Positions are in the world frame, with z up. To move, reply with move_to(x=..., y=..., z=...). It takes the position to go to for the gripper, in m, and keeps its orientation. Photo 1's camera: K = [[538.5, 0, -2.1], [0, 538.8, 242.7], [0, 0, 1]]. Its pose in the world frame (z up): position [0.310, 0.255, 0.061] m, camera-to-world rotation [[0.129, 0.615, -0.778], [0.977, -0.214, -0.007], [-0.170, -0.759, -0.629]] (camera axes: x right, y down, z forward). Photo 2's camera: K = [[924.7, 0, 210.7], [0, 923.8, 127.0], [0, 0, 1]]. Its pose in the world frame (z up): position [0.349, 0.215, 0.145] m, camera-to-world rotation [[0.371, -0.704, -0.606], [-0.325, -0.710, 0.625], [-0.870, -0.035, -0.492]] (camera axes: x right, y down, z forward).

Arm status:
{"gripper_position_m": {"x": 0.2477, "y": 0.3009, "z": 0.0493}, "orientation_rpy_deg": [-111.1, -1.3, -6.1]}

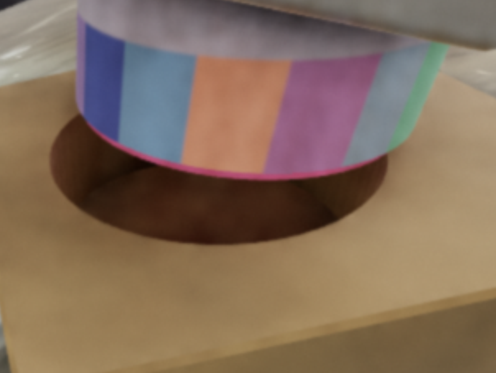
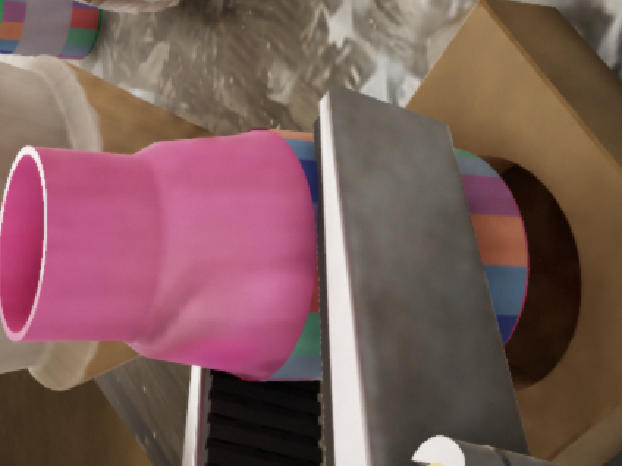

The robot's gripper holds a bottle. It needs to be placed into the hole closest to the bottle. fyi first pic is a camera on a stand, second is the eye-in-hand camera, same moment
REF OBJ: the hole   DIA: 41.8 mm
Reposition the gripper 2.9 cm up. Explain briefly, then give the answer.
Now at {"x": 0.2477, "y": 0.3009, "z": 0.0493}
Move by {"x": 0.0000, "y": 0.0000, "z": 0.0290}
x: 0.2477 + 0.0000 = 0.2477
y: 0.3009 + 0.0000 = 0.3009
z: 0.0493 + 0.0290 = 0.0783
Final answer: move_to(x=0.2477, y=0.3009, z=0.0783)
